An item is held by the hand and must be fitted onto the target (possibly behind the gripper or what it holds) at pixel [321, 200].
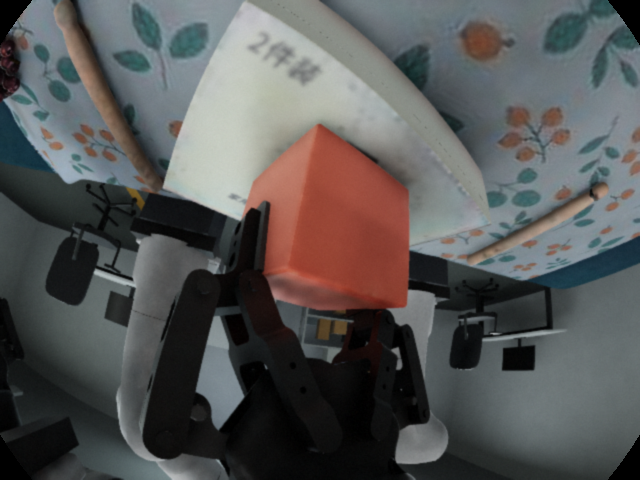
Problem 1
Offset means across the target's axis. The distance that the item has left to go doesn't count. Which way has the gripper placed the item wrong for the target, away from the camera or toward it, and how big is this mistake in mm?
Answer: Toward the camera, 23.3 mm.
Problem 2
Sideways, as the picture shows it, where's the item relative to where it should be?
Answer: Too far right
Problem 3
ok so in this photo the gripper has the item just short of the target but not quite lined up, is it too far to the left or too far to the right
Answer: too far to the right
